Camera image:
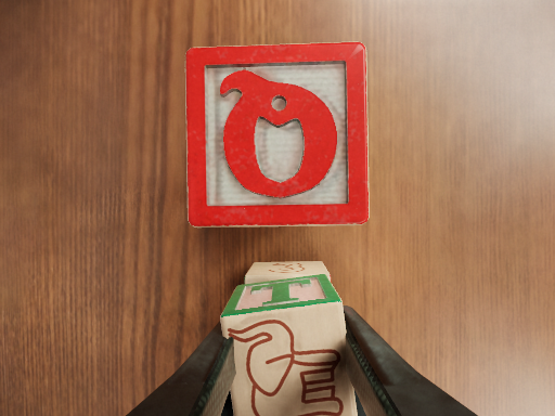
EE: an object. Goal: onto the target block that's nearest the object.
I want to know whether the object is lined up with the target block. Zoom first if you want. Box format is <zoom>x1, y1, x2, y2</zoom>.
<zoom>230, 260, 380, 410</zoom>
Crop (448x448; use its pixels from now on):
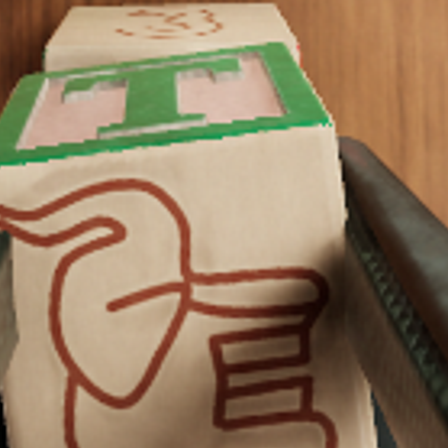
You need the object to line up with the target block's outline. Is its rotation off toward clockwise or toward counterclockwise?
It's off toward counterclockwise.
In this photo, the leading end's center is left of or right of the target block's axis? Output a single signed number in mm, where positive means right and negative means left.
0
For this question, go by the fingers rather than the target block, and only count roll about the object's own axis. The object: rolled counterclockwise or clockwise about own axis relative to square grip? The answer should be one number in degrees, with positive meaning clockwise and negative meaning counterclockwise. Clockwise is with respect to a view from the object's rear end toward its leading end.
-5
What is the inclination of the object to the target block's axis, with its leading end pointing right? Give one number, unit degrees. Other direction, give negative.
-1
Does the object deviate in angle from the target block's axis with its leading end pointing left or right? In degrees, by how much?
left, 1 degree
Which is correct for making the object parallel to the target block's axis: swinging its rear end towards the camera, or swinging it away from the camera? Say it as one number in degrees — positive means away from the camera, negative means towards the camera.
-1
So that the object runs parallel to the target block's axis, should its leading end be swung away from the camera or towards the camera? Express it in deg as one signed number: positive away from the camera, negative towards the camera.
1
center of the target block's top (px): (173, 174)
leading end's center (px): (170, 192)
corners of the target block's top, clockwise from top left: (40, 47), (302, 43), (308, 303), (46, 305)
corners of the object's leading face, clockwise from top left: (18, 74), (285, 38), (322, 310), (56, 344)
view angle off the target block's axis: 19 degrees
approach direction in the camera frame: [0.04, 0.00, 1.00]
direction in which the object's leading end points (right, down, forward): [0.01, -0.02, 1.00]
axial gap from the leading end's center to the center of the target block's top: 6 mm
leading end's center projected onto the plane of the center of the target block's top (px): (170, 173)
